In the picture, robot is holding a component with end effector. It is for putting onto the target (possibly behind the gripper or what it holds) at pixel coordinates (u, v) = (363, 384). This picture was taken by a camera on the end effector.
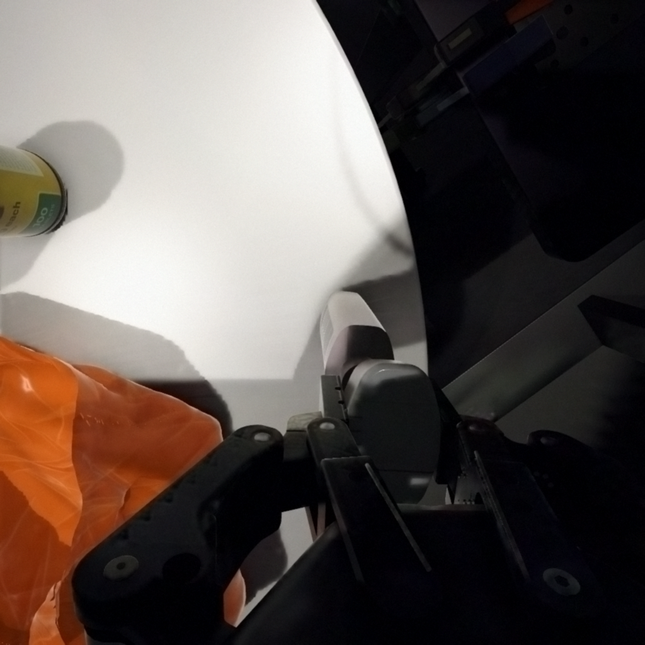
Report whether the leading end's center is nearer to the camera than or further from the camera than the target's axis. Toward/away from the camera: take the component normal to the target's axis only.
further
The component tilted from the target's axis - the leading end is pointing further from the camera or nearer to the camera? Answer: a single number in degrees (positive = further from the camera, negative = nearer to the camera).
12
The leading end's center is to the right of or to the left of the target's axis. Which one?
right
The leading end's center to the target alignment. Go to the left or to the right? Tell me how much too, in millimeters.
left, 1.6 mm
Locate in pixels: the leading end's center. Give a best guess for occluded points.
(380, 423)
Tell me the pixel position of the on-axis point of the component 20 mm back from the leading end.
(393, 436)
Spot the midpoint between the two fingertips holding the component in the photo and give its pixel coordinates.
(374, 400)
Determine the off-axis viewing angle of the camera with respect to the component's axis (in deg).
16°
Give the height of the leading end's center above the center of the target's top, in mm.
29.4 mm
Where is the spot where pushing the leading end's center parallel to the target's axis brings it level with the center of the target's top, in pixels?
(369, 391)
